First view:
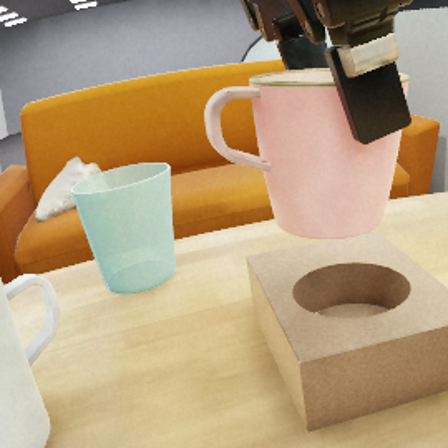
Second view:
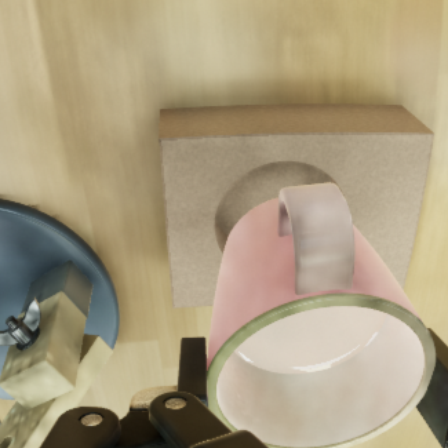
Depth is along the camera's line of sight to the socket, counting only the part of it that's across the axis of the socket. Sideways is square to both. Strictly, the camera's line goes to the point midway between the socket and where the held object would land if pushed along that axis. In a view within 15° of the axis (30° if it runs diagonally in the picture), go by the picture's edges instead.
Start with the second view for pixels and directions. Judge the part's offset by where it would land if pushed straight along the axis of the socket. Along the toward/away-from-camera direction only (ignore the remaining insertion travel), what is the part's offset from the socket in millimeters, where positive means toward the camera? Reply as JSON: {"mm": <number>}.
{"mm": 12.2}
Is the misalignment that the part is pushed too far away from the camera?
No
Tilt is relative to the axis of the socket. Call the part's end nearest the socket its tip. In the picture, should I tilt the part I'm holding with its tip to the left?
Yes
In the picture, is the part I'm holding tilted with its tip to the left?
No
